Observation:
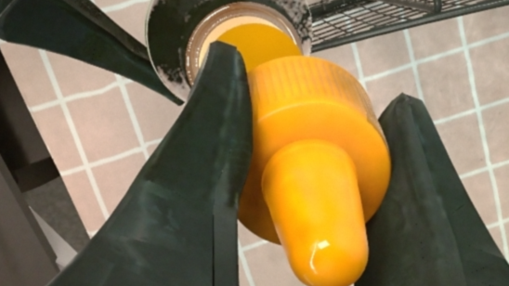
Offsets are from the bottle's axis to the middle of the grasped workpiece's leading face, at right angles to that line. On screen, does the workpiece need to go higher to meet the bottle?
Yes
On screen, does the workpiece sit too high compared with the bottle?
No
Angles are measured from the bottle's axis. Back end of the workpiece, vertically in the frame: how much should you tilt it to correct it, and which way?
10.4°, up
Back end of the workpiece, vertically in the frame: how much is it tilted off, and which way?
10.4°, down
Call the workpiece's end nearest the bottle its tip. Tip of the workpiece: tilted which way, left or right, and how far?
3.4° to the right
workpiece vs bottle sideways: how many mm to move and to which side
4.3 mm, left
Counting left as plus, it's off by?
-4.3 mm
